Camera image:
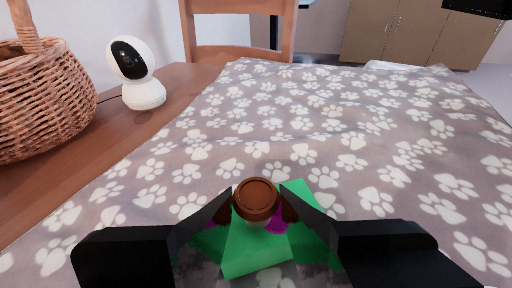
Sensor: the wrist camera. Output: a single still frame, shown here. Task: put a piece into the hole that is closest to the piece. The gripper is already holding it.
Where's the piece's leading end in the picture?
[257, 215]

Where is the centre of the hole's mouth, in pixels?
[277, 215]

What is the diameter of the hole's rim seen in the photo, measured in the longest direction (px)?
33 px

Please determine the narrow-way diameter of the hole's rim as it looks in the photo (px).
29 px

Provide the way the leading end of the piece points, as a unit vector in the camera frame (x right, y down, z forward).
[0.05, 0.68, 0.73]

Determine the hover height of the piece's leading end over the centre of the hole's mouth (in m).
0.003 m

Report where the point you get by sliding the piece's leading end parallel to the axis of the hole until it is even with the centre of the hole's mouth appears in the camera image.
[257, 217]

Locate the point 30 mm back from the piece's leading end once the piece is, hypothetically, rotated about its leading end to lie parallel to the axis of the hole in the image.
[255, 189]

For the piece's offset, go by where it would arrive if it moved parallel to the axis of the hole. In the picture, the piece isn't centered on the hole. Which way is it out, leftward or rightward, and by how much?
Leftward, 15 mm

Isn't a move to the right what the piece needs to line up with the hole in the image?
Yes

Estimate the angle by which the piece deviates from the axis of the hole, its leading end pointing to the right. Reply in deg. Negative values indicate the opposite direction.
0

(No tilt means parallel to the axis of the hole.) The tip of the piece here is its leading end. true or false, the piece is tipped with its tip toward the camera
false

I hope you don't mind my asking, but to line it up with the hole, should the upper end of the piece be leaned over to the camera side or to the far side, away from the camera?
Far side

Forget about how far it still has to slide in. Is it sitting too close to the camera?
Yes

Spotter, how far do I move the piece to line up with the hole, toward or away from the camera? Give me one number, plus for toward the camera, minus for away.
-2 mm
